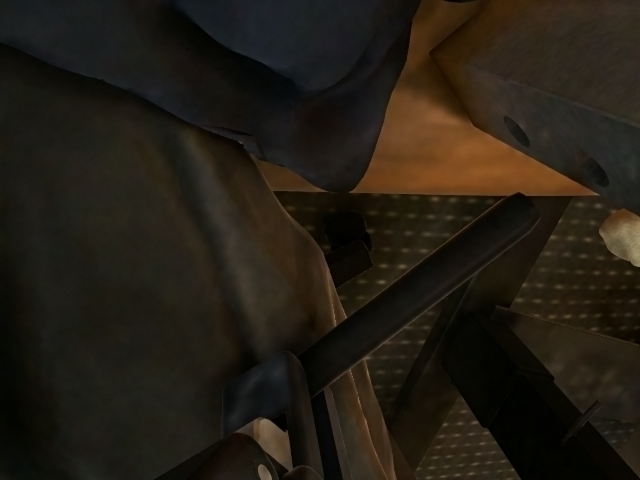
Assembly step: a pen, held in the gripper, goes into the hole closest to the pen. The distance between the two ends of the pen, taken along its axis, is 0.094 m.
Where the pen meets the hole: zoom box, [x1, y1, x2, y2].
[370, 90, 640, 360]
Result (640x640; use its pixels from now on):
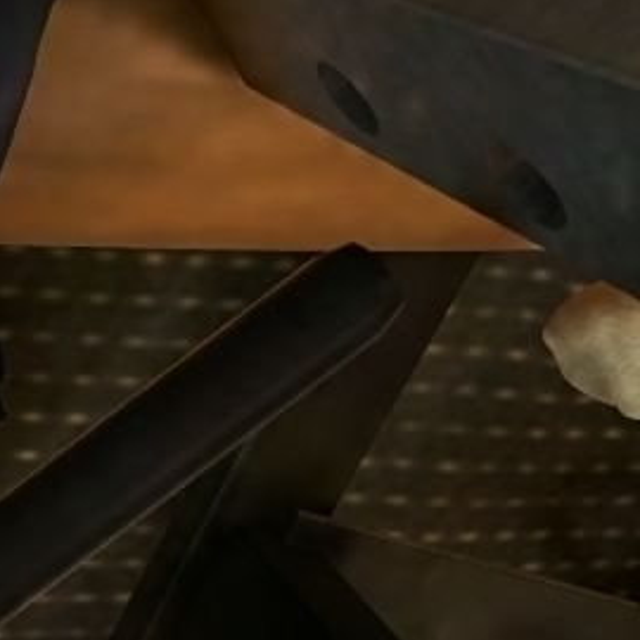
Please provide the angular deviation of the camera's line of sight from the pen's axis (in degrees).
74 deg
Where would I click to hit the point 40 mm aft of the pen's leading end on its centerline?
(79, 500)
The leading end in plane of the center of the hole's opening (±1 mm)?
no
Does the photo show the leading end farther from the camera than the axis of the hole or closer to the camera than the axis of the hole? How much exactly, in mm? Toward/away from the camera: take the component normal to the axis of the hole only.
closer, 4.1 mm
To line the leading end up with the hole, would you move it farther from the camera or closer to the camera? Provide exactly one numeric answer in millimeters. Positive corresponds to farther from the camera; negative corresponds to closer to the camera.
4.1
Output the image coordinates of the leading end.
(375, 274)
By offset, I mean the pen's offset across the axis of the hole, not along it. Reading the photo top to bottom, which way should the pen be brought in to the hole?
Toward the bottom
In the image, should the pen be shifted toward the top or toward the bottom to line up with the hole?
Toward the bottom
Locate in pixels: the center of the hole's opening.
(524, 186)
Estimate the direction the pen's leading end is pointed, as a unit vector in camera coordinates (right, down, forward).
[0.79, -0.61, -0.04]
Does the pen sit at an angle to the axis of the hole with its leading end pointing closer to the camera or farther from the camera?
farther
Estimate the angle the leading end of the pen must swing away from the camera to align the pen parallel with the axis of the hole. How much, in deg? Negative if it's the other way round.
-4
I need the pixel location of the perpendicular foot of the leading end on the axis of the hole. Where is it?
(382, 294)
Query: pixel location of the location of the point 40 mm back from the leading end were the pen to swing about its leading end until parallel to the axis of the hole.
(79, 500)
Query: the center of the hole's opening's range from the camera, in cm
16.0 cm
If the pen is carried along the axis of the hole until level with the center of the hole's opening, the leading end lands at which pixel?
(521, 162)
